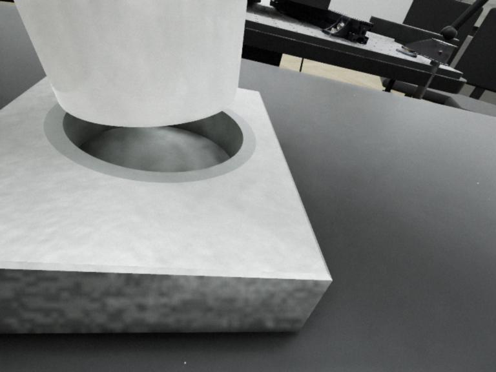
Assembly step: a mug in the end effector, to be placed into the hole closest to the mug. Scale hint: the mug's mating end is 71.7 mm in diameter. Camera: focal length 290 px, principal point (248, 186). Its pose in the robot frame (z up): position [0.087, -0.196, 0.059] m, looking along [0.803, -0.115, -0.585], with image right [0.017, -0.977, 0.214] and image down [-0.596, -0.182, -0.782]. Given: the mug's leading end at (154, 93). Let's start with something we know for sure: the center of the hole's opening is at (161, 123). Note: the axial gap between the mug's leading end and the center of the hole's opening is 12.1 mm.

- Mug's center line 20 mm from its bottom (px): (146, 39)
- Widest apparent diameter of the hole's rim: 181 px
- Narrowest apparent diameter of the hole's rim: 81 px
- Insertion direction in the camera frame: [-0.21, 0.78, 0.58]
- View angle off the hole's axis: 63°
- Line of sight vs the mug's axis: 72°
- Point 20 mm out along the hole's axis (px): (163, 77)
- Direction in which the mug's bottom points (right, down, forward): [-0.05, 0.81, 0.59]
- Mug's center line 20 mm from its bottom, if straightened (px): (155, 41)
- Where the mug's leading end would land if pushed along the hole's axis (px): (153, 119)
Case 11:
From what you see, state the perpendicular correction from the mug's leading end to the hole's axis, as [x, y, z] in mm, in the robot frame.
[-1.5, -3.7, 0.0]
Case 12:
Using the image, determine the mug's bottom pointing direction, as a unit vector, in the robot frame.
[-0.01, -0.17, -0.99]
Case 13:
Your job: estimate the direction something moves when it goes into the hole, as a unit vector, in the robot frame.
[0.00, 0.00, -1.00]
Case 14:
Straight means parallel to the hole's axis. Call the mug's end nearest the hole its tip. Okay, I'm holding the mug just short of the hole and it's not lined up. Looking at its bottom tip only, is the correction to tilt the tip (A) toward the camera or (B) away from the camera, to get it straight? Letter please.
B
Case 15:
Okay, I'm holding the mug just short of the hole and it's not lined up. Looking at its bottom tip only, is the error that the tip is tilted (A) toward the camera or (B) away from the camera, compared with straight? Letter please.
A
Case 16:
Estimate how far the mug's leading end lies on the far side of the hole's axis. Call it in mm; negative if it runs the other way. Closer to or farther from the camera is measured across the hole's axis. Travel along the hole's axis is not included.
+2.3
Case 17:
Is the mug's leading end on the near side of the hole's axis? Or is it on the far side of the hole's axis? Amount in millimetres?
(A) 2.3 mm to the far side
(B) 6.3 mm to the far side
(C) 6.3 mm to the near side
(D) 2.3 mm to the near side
A
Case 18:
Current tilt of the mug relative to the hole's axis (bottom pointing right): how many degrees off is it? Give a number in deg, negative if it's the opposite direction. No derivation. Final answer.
+9
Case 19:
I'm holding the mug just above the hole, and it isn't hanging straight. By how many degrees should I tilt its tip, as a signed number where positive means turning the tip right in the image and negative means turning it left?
-9°
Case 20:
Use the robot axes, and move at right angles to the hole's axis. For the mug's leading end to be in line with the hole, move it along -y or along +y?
-y
